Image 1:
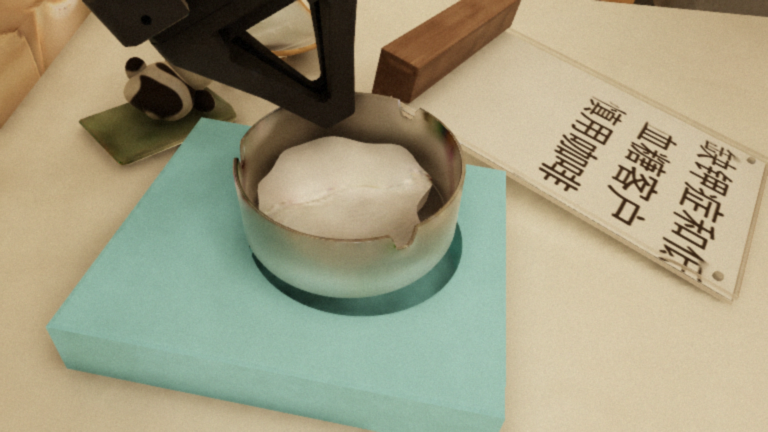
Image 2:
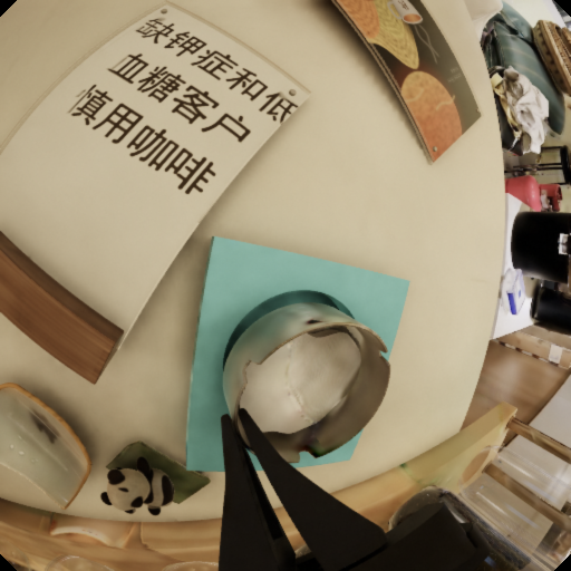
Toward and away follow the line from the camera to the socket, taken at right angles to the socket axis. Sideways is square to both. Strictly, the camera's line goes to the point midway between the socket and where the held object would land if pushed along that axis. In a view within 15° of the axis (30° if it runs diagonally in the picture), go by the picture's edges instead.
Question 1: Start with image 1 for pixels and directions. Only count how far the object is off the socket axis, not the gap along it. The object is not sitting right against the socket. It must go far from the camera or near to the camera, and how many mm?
Near to the camera, by 2.6 mm.
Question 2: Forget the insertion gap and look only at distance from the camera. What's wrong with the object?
Too far from the camera.
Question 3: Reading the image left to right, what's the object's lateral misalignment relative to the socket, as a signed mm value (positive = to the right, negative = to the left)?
-2.8 mm
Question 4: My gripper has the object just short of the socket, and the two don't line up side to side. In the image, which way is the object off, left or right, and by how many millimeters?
Left, 2.8 mm
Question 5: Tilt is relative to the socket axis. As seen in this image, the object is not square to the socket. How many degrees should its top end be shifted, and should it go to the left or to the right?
3 degrees, to the right
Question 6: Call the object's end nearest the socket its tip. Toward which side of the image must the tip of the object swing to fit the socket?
Left
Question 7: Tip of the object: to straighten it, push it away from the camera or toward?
Toward
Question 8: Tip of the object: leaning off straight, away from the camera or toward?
Away
